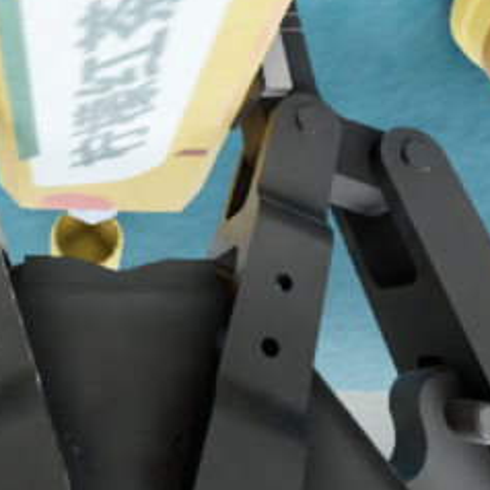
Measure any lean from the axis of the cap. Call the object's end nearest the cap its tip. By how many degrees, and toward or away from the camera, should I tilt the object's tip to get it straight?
11 degrees, toward the camera.
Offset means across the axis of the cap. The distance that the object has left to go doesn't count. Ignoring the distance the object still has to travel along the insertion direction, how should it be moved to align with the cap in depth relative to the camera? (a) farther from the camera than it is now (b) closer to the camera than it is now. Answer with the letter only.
b
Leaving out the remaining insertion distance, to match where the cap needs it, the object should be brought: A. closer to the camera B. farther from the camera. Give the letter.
A
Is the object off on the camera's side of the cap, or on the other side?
the other side
